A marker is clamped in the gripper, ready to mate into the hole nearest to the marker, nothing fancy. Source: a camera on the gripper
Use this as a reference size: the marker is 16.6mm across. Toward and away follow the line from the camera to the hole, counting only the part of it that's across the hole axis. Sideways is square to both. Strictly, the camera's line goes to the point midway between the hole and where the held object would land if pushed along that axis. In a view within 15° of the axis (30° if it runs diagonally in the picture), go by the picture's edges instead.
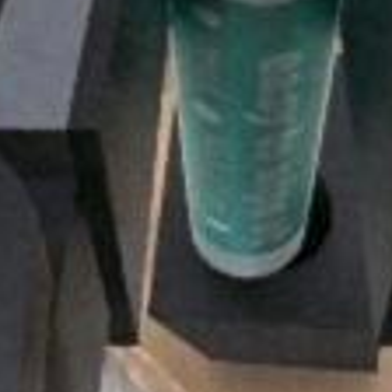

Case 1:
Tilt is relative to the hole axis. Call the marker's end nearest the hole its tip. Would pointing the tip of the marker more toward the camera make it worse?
Yes
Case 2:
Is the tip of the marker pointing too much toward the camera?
Yes
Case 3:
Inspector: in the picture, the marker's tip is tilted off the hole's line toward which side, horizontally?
Left
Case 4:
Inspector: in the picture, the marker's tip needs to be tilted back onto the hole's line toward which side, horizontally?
Right
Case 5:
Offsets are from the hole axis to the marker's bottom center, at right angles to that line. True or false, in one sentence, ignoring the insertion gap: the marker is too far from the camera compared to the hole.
False, it is not too far from the camera.
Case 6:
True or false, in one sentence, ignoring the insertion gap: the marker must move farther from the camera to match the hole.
True, it must move farther from the camera.
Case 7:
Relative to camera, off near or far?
Near
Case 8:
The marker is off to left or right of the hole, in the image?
Left
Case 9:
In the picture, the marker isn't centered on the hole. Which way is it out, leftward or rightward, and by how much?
Leftward, 4 mm
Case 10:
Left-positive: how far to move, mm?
-4 mm
